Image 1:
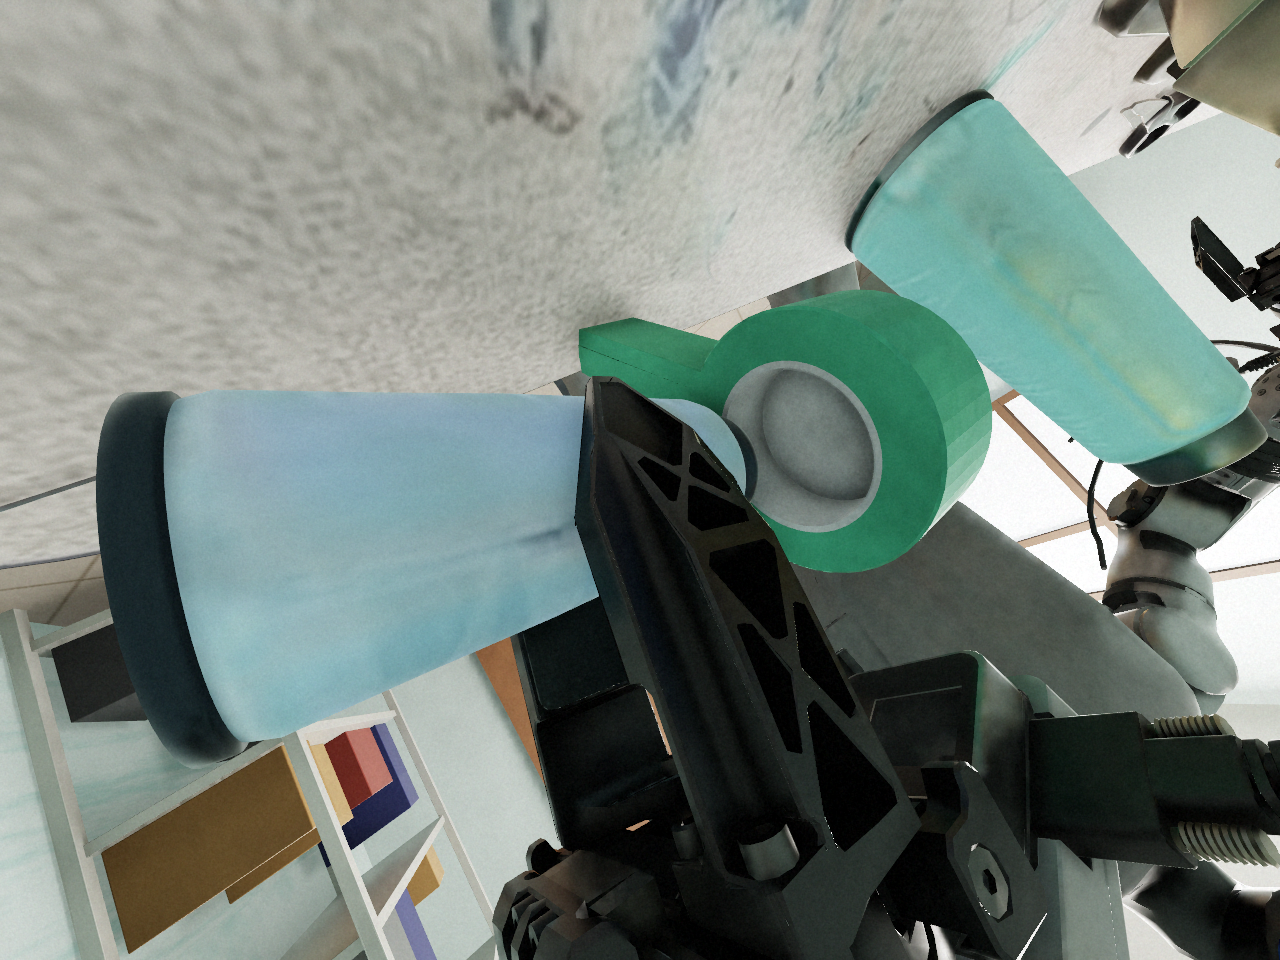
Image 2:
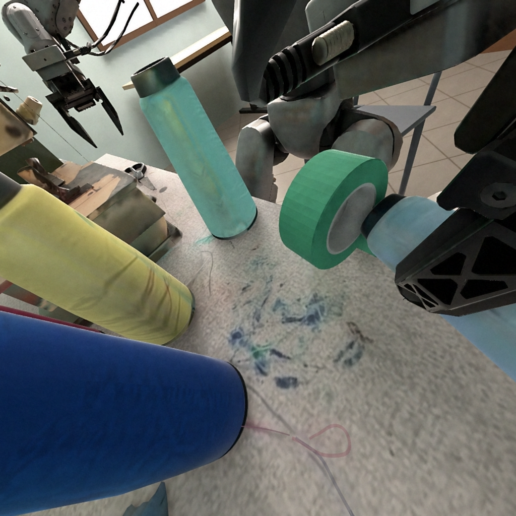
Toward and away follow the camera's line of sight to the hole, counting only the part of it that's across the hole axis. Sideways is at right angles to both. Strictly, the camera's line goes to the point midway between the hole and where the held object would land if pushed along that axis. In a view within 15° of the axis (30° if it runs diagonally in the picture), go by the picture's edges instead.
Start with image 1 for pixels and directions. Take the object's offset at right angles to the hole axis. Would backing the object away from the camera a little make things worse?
Yes
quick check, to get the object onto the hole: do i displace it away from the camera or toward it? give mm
toward the camera, 21.0 mm
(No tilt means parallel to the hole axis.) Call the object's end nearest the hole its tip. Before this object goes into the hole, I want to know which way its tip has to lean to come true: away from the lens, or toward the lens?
Toward the lens
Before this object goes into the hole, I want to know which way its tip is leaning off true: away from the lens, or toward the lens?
Away from the lens
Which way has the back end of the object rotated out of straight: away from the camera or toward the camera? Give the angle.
Toward the camera, 4.3°
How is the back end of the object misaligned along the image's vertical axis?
Tilted up
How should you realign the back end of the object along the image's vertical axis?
Tilt it down
